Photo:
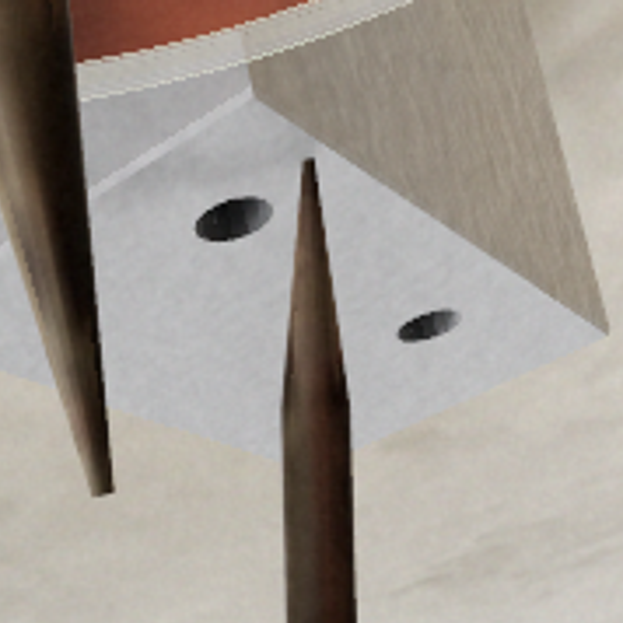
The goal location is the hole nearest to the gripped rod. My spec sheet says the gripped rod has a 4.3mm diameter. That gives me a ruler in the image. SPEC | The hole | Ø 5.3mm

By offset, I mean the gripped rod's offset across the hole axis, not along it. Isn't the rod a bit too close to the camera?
Yes
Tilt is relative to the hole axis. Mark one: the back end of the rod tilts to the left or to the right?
left
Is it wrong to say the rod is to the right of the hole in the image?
No
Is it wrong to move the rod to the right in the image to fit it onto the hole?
Yes
